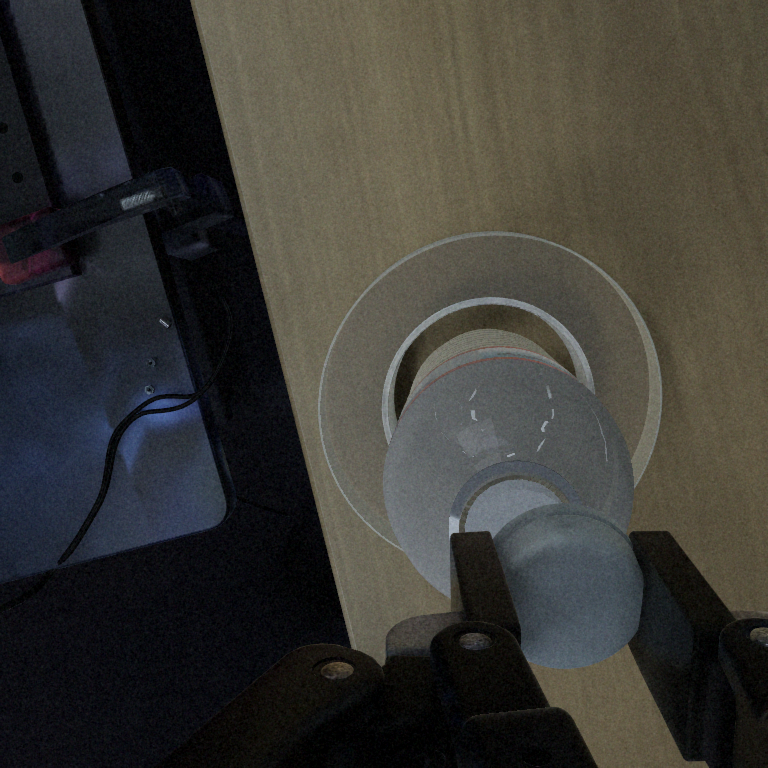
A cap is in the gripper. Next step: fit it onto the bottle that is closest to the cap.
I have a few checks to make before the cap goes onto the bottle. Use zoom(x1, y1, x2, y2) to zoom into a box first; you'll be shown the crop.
zoom(430, 370, 760, 700)
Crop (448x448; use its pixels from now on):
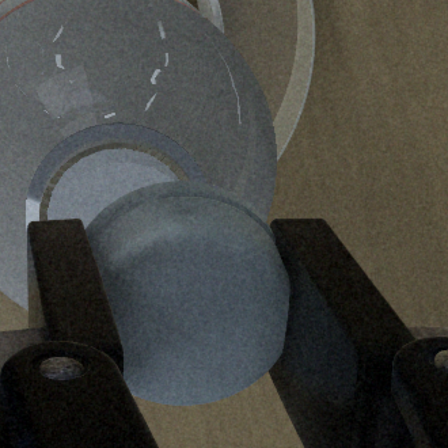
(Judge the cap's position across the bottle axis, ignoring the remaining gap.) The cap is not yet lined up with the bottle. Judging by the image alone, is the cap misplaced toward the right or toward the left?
Toward the right
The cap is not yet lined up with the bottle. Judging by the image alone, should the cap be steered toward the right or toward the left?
Toward the left
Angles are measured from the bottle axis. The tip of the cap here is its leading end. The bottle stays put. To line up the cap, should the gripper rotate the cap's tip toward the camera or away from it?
Rotate the tip 15° away from the camera.
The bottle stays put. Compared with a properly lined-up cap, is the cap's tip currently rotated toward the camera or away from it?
The tip is rotated 15° toward the camera.
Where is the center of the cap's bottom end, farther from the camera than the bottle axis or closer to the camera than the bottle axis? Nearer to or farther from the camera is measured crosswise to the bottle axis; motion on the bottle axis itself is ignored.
farther
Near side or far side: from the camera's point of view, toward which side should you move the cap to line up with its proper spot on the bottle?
Near side
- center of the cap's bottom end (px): (174, 272)
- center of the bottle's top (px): (123, 236)
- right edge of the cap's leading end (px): (277, 245)
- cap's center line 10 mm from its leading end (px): (188, 315)
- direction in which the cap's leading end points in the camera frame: [0.00, -0.36, 0.93]
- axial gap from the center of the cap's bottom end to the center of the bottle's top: 1.59 cm
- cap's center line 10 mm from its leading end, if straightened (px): (183, 298)
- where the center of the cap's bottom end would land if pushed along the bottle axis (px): (162, 237)
